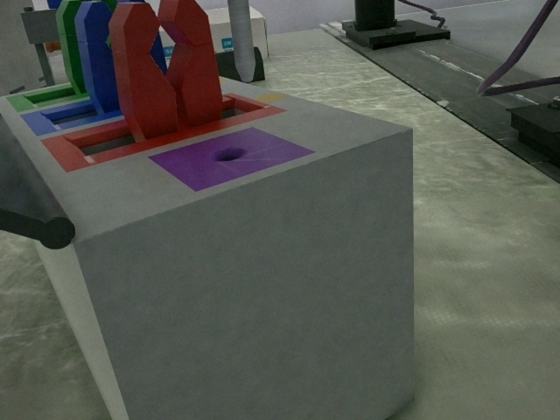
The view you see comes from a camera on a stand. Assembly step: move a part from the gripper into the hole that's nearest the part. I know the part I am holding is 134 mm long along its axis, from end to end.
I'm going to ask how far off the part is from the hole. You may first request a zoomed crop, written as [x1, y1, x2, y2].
[130, 0, 390, 260]
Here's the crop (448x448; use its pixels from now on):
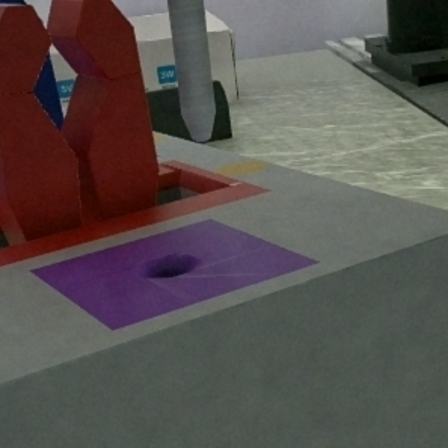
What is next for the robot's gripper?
Swing the part's rear end 3.3° away from the viewer, pivoting on its lower end. Shift the part 0.8 cm to the left and 0.1 cm toward the viewer. Then push it straight in.
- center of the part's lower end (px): (201, 139)
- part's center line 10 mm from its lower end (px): (193, 70)
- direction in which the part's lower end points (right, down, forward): [0.09, 0.87, 0.48]
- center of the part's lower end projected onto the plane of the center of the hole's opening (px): (218, 258)
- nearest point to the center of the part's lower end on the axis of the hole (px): (149, 147)
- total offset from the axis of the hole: 0.8 cm
